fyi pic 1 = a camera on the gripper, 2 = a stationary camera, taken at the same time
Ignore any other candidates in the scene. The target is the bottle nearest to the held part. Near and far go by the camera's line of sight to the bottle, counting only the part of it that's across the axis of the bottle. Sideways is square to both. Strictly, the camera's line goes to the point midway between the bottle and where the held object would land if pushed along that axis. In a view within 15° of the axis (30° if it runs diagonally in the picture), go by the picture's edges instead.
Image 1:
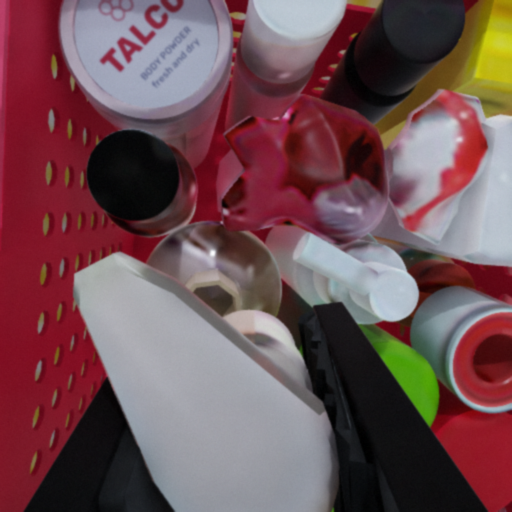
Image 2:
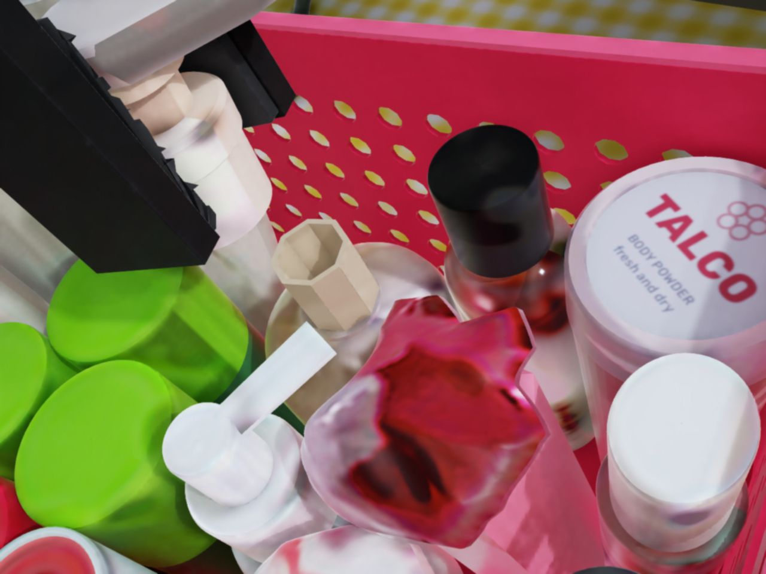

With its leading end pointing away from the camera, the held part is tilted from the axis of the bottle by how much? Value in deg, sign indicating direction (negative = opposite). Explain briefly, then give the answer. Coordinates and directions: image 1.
If it were straight, the held part would be seen about 21° from end-on
It's seen about 21° from end-on
Its rear end leans 21 - 21 = 0°
Final answer: 0
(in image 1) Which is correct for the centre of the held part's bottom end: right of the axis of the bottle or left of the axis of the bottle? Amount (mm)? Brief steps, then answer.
Leading end at (248, 356), bottle at (210, 311)
Gap along the axis ≈ 27.2 mm
Pushed straight on, it lands at (239, 325)
Its miss has a component of 26.1 px right
Scale that way ≈ 3.28 px/mm
Offset = 26.1 / 3.28 = 8.0 mm
Final answer: 8.0 mm right
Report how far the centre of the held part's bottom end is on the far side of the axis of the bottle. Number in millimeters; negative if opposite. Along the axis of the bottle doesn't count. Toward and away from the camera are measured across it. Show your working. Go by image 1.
Image 1: leading end at (248, 356), bottle at (210, 311)
Image 2: leading end at (219, 208), bottle at (309, 251)
Let g be the gap along the axis, d the offset away from image 1's camera, and s the offset to the right in image 1
s ≈ 8.0 mm
In image 1 it looks 11.7 mm out along the axis: 0.24 g + 0.96 d - 0.12 s = 11.7
In image 2 it looks 17.8 mm out along the axis: 0.69 g + 0.5 d - 0.52 s = 17.8
Solving: g = 27.2 mm, d = 6.4 mm
Final answer: +6.4
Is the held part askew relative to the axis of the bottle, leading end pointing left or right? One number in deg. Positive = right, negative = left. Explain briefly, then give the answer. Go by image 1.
Leading end at (248, 356)
30 mm back along its center line: (251, 419)
If it were straight, that would be at (266, 415)
The difference has a component of 14.8 px left
At about 5.69 px/mm, that's 14.8 / 5.69 = 2.6 mm
Its rear end leans asin(2.6 / 30) = 5° that way, so its leading end points right
Final answer: +5
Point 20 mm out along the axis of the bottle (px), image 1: (211, 330)
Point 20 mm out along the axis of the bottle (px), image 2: (272, 198)
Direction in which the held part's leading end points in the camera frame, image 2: [0.31, 0.60, 0.73]
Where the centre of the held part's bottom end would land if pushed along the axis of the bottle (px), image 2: (277, 279)
